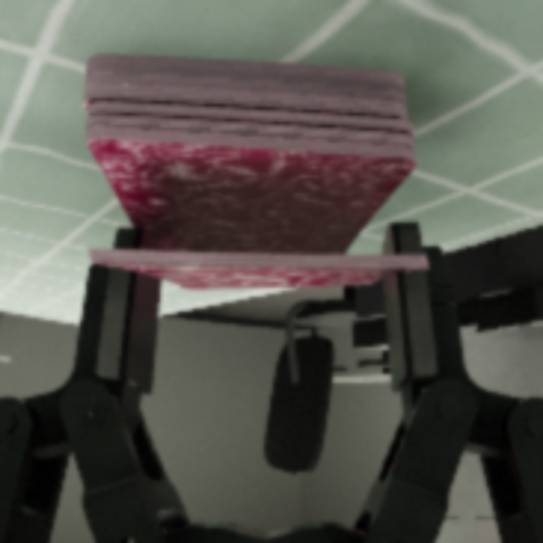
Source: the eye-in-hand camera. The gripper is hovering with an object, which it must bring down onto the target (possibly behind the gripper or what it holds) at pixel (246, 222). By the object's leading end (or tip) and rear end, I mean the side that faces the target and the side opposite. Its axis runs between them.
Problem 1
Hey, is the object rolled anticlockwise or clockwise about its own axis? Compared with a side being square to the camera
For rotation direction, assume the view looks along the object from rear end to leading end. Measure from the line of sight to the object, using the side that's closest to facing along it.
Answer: Anticlockwise
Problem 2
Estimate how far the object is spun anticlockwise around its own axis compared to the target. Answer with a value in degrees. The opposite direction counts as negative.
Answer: 7
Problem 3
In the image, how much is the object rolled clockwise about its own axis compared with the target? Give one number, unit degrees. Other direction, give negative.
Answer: -7
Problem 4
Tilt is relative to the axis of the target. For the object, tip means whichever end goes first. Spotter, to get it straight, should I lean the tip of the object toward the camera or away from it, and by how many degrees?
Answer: Away from the camera, 8°
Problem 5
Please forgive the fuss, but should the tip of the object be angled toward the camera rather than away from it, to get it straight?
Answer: No
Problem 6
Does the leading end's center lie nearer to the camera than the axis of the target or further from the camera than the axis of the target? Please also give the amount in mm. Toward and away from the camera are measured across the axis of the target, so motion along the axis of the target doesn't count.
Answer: Can't tell exactly from this view: probably between 1 mm further and 11 mm further. A closer look or another angle would help.
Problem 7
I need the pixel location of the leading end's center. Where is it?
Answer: [268, 266]
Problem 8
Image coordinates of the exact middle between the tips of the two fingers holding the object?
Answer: [268, 251]
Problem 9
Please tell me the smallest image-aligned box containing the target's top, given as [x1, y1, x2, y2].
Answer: [78, 135, 425, 265]
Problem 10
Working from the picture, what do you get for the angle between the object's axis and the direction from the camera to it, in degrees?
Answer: 86°
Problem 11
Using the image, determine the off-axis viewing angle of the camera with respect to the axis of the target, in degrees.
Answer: 73°
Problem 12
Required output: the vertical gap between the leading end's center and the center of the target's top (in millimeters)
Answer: 10 mm
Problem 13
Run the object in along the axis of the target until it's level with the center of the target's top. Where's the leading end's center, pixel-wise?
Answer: [268, 227]
